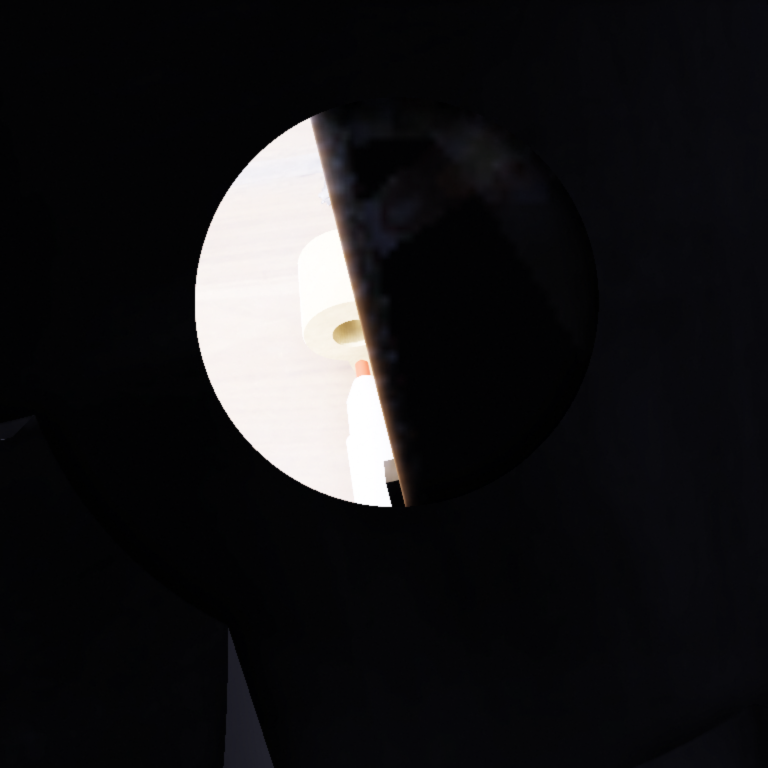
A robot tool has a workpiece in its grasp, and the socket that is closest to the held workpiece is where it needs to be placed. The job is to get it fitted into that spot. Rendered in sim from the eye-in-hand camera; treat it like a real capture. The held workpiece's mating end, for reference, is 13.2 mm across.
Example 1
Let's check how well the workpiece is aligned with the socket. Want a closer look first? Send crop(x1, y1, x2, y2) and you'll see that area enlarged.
crop(210, 280, 460, 530)
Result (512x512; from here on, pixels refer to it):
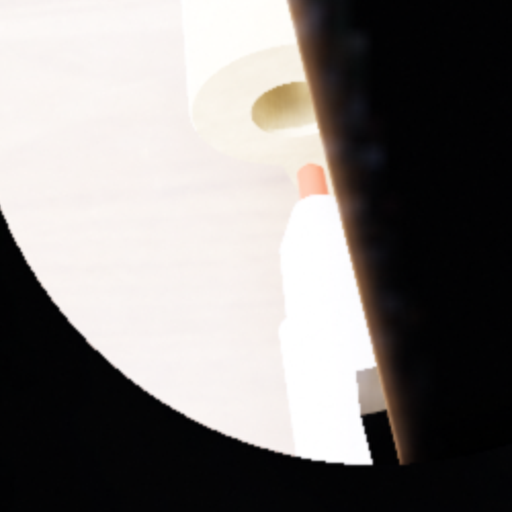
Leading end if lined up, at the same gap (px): x=301, y=128
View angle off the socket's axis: 56.0°
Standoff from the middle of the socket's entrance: 3.3 mm
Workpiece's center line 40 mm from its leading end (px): x=351, y=409
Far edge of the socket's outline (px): x=302, y=135
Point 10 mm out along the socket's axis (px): x=307, y=167
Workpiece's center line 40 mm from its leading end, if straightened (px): x=343, y=412
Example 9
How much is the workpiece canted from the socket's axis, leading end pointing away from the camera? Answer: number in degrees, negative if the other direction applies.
1.4
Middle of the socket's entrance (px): x=299, y=110
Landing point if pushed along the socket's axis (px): x=306, y=143
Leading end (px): x=308, y=161
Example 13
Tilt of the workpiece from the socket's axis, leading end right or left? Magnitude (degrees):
Left, 1.8°
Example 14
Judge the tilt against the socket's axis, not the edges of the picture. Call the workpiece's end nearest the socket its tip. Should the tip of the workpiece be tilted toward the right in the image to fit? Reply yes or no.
yes
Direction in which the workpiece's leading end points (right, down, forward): [-0.17, -0.86, 0.47]
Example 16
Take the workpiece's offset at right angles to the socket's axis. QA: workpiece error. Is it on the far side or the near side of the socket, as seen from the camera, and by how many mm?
Far side, 9.6 mm
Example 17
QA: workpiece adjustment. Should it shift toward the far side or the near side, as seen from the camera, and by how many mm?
Near side, 9.6 mm
